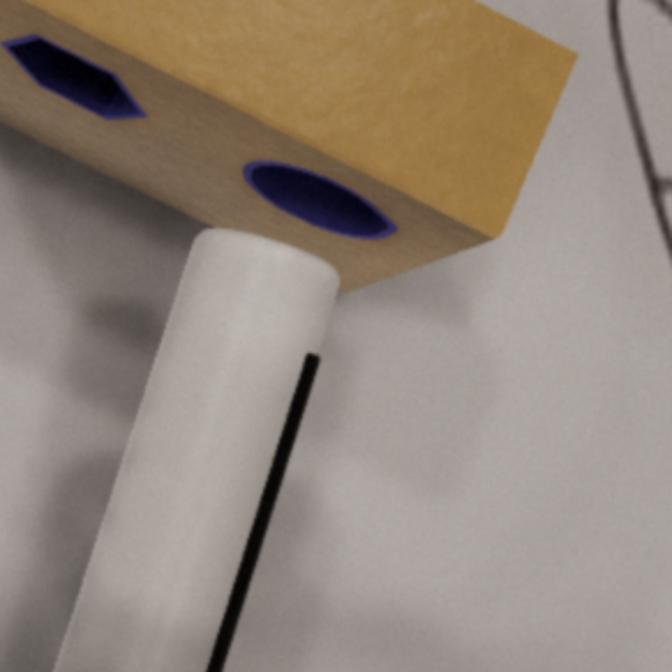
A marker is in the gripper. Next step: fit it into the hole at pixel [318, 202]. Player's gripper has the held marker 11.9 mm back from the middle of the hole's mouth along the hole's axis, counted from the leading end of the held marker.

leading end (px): (270,248)
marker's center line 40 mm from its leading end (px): (161,590)
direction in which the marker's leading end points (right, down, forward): [0.31, -0.95, 0.05]
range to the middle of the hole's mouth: 12.3 cm
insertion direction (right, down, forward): [0.43, -0.89, 0.15]
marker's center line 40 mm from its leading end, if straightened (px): (116,579)
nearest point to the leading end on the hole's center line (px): (281,284)
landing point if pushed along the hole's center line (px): (313,156)

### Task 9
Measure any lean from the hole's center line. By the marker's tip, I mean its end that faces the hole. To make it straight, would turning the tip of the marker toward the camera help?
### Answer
No

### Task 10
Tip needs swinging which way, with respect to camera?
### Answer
Away from the camera.

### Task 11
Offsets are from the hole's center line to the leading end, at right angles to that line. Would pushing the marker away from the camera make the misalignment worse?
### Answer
No

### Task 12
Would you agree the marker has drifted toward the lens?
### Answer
Yes
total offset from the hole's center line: 15.1 mm
